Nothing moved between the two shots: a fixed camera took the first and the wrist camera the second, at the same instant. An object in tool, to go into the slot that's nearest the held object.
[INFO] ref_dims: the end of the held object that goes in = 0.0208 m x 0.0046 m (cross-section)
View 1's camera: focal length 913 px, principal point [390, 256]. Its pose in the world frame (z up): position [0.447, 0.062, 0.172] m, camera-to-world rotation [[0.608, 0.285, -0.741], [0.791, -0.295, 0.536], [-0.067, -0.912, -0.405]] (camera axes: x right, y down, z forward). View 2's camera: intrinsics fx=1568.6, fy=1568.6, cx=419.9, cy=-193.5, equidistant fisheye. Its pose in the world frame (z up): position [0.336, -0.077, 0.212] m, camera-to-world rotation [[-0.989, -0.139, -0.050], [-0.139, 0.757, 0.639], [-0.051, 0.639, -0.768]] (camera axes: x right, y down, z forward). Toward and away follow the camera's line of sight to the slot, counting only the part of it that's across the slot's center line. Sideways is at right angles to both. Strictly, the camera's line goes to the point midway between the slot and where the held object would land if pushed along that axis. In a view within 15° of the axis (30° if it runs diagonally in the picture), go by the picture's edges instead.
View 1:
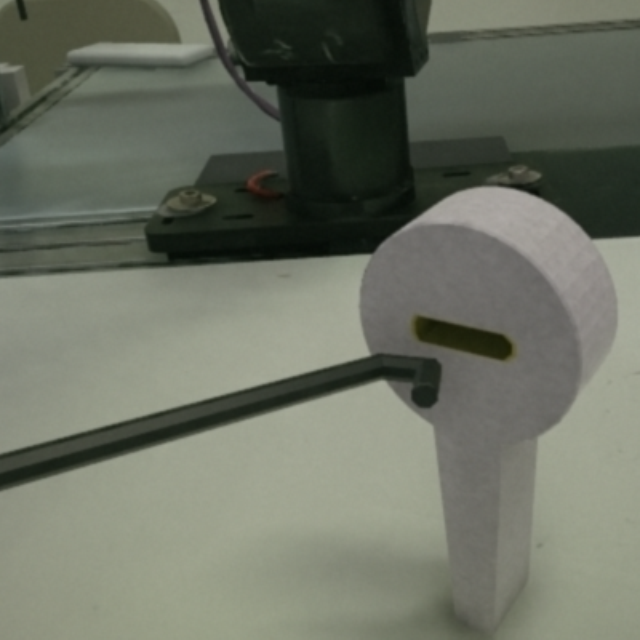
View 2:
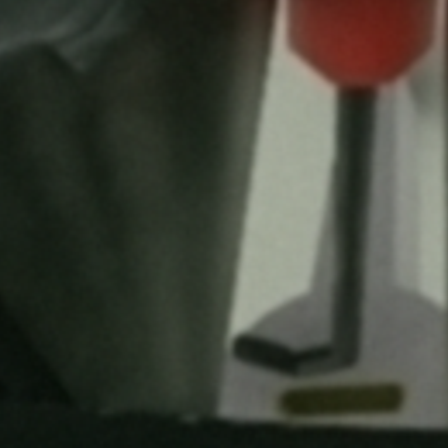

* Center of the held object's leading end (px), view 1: [437, 368]
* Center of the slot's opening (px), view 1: [462, 338]
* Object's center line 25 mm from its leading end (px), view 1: [334, 398]
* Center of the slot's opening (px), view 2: [340, 400]
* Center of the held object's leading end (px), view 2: [298, 368]
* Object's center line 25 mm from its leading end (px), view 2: [295, 318]
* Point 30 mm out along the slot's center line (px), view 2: [290, 311]
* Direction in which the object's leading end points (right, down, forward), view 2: [-0.06, 0.62, 0.78]
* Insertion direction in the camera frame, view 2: [0.23, 0.76, 0.61]
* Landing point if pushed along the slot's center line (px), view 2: [323, 411]
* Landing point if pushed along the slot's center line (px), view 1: [474, 332]
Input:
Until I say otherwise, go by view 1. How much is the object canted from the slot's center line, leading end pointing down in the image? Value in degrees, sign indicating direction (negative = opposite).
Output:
20.2
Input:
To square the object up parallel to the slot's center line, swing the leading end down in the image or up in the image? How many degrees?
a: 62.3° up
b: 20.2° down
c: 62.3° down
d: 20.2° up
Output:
d
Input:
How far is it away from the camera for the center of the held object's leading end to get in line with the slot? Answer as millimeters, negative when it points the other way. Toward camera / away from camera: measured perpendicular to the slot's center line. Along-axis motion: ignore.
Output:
3
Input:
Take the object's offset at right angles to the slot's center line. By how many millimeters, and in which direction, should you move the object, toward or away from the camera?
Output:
3 mm away from the camera
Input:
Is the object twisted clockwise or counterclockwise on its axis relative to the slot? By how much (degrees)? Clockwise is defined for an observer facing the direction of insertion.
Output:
Counterclockwise, 5.0°
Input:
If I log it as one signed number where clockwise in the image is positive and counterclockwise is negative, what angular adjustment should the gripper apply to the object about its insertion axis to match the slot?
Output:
5.0°
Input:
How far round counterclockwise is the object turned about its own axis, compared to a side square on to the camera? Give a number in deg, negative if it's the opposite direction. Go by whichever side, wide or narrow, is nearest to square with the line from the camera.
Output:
-25.3
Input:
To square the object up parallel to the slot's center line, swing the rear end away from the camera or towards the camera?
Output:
Towards
